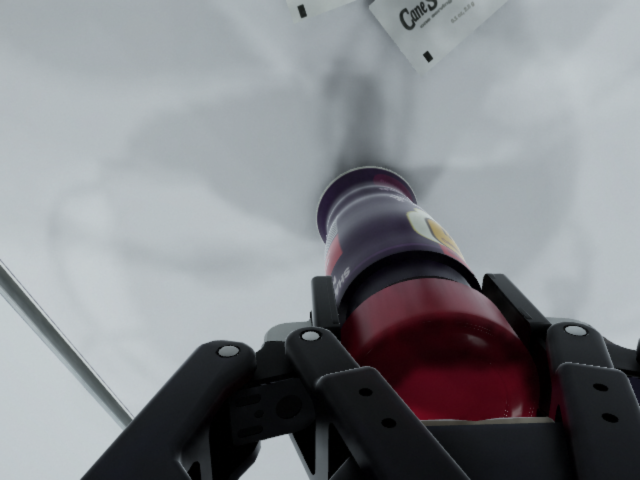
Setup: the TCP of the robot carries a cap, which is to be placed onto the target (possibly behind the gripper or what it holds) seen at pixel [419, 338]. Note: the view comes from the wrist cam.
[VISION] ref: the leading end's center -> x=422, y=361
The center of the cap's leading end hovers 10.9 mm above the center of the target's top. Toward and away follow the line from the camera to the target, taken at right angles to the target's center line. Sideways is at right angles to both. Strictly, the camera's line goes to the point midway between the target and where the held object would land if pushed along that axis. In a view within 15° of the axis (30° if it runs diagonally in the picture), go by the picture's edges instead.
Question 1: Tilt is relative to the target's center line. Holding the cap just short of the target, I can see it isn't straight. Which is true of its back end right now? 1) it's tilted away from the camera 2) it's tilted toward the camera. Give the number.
2

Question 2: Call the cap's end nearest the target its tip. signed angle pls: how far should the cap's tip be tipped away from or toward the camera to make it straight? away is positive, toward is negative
-4°
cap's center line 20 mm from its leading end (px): x=439, y=405
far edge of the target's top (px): x=441, y=390
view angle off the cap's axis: 34°
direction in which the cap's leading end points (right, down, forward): [-0.03, -0.32, 0.95]
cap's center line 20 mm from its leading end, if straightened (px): x=442, y=409
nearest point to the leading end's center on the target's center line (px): x=429, y=360
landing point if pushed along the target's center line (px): x=413, y=339
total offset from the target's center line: 2 mm
